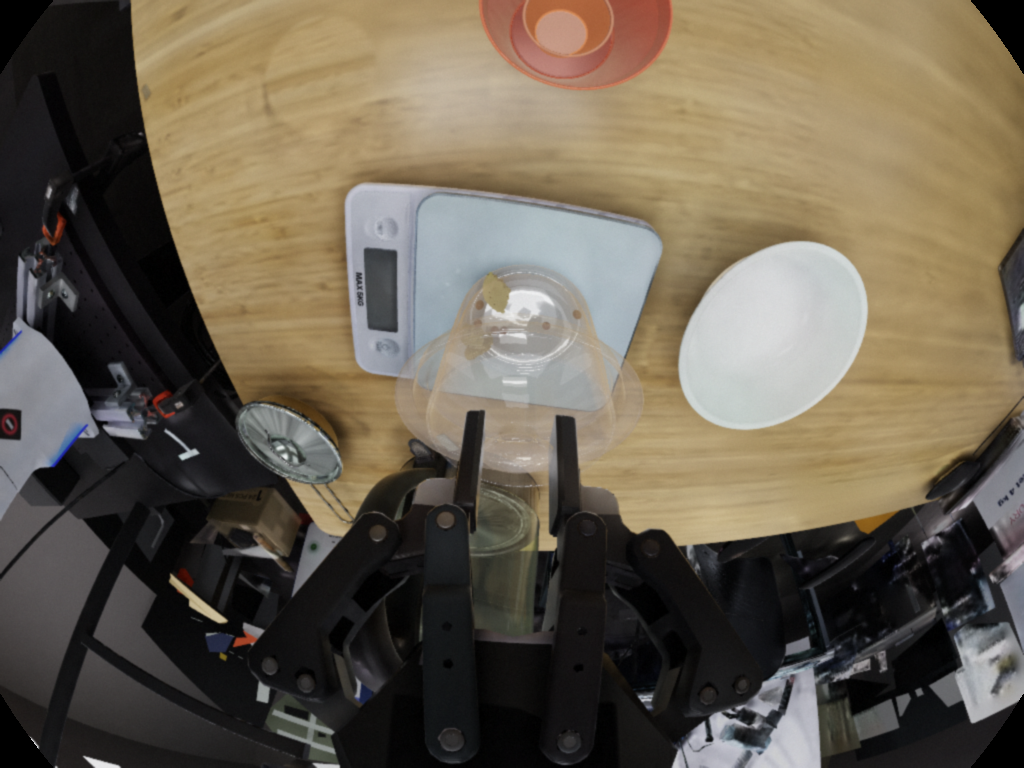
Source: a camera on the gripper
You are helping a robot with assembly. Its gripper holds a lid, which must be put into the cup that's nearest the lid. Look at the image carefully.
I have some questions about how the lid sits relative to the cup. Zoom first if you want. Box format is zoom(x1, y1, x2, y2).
zoom(240, 60, 760, 580)
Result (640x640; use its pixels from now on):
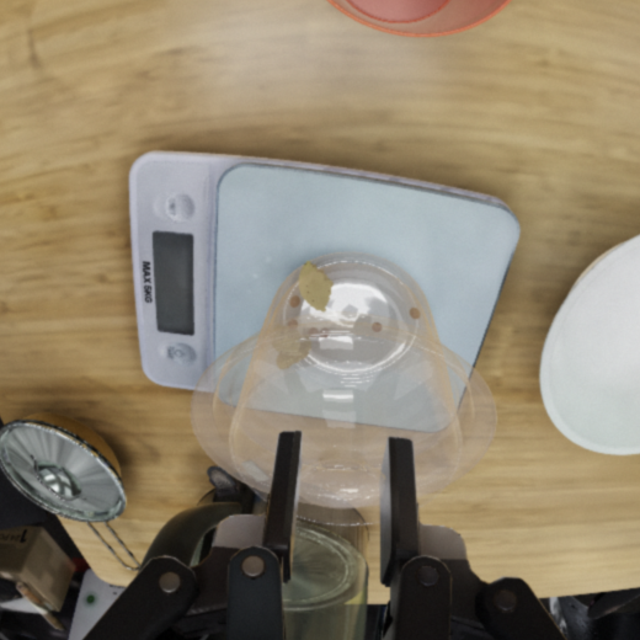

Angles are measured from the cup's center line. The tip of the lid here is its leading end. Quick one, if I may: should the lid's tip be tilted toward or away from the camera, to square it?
Away

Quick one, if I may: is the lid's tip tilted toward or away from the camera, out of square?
Toward

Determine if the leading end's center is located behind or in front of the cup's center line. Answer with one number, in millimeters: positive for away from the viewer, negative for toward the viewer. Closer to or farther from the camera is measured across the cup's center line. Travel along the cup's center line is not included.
-34

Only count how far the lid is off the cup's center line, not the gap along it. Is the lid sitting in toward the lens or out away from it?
in
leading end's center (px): (343, 403)
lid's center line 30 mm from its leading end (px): (340, 487)
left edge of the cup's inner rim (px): (233, 451)
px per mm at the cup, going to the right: 2.7
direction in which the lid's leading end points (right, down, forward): [0.04, -0.79, 0.61]
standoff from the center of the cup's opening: 9 mm
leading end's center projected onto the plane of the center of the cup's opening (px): (344, 385)
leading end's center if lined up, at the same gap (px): (344, 475)
